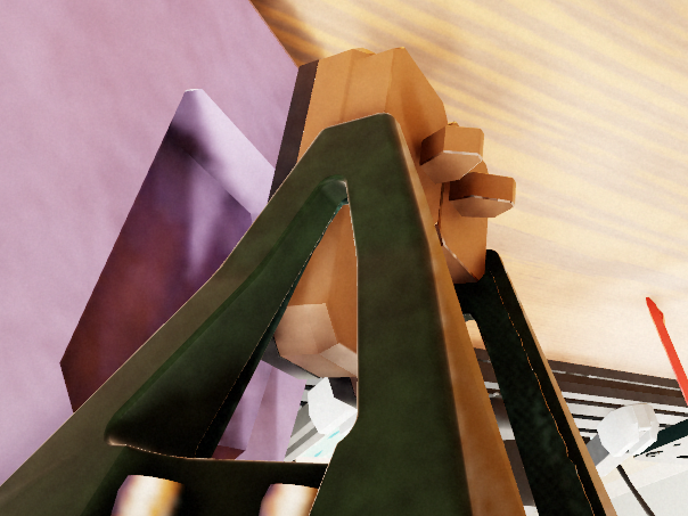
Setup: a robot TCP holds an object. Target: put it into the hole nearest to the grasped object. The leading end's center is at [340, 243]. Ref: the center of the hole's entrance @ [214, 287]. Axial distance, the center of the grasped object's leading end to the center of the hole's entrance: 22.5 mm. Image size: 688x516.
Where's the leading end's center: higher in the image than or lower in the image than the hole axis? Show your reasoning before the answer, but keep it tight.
Leading end at [340, 243], hole at [214, 287]
Gap along the axis ≈ 22.5 mm
Pushed straight in, it lands at [255, 244]
Its miss has a component of 42.8 px toward the top of the picture
Scale that way ≈ 4.6 px/mm
Offset = 42.8 / 4.6 = 9.3 mm
Final answer: Higher

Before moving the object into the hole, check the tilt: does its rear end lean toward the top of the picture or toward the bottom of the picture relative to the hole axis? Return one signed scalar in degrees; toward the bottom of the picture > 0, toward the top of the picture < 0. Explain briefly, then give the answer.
Leading end at [340, 243]
30 mm back along its center line: [475, 222]
If it were straight, that would be at [478, 241]
The difference has a component of 18.8 px toward the top of the picture
At about 5.39 px/mm, that's 18.8 / 5.39 = 3.5 mm
Its rear end leans asin(3.5 / 30) = 7° that way, so its leading end points toward the bottom of the picture
Final answer: -7

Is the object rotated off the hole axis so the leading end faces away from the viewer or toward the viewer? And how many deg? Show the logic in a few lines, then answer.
Leading end at [340, 243]
30 mm back along its center line: [475, 222]
If it were straight, that would be at [478, 241]
The difference has a component of 1.7 px toward the viewer
At about 1.87 px/mm, that's 1.7 / 1.87 = 0.9 mm
Its rear end leans asin(0.9 / 30) = 2° that way, so its leading end points away from the viewer
Final answer: Away, 2 deg

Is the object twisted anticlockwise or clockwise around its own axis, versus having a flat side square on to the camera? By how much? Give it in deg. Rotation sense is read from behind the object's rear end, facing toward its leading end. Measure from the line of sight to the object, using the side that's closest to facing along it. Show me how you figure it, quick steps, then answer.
Across its leading end, its midline runs from [315, 388] to [361, 124]
Square to the camera, that would run from [363, 389] to [318, 96]
So it's rolled about 32° clockwise
Final answer: Clockwise, 32 deg

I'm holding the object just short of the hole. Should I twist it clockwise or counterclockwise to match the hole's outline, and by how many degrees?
Clockwise, 3 degrees.

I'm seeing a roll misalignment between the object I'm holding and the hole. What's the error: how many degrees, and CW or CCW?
3° CCW

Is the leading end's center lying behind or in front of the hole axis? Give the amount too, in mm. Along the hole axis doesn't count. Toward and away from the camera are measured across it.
Behind, 13.3 mm

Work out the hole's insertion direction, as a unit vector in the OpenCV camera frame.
[-0.86, 0.00, 0.51]

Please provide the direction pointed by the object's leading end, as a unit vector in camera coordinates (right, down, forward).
[-0.84, 0.12, 0.53]
